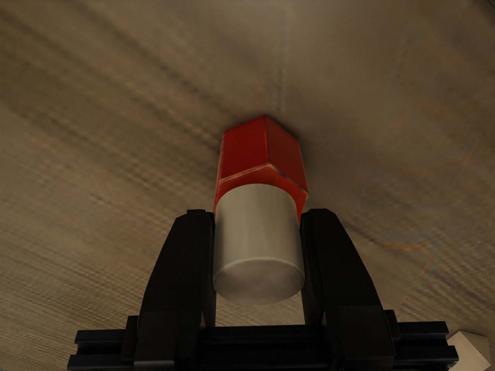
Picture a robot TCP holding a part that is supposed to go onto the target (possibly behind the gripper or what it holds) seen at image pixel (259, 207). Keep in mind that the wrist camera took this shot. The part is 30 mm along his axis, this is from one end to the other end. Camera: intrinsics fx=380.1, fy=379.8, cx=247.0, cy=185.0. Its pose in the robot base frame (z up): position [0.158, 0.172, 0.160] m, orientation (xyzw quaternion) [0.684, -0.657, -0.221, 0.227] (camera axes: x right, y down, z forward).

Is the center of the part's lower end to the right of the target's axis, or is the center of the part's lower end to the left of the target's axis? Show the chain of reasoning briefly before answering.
Leading end at (256, 210), target at (259, 207)
Gap along the axis ≈ 11.9 mm
Pushed straight on, it lands at (255, 190)
Its miss has a component of 3.0 px to the left
Scale that way ≈ 2.51 px/mm
Offset = 3.0 / 2.51 = 1.2 mm
Answer: Left

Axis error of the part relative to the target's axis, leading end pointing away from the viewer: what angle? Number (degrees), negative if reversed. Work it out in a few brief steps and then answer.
Leading end at (256, 210)
30 mm back along its center line: (258, 284)
If it were straight, that would be at (257, 274)
The difference has a component of 10.9 px away from the viewer
At about 2.11 px/mm, that's 10.9 / 2.11 = 5.2 mm
Its rear end leans asin(5.2 / 30) = 10° that way, so its leading end points toward the viewer
Answer: -10

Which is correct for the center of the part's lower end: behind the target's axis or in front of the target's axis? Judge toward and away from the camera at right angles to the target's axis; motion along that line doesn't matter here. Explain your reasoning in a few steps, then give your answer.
Leading end at (256, 210), target at (259, 207)
Gap along the axis ≈ 11.9 mm
Pushed straight on, it lands at (255, 190)
Its miss has a component of 17.5 px toward the viewer
Scale that way ≈ 1.95 px/mm
Offset = 17.5 / 1.95 = 9.0 mm
Answer: In front

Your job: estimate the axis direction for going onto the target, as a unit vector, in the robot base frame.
[0.00, 0.00, -1.00]

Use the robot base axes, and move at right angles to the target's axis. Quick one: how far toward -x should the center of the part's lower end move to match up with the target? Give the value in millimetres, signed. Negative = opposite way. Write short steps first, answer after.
Move to the right ≈ 1.2 mm, along [0.07, -1.00, 0.00]
Move away from the viewer ≈ 9.0 mm, along [-1.00, -0.07, 0.00]
x: 1.2 × 0.07 + 9.0 × -1.0 = -8.9 mm
Answer: 8.9
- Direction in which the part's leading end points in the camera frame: [-0.01, -0.73, 0.68]
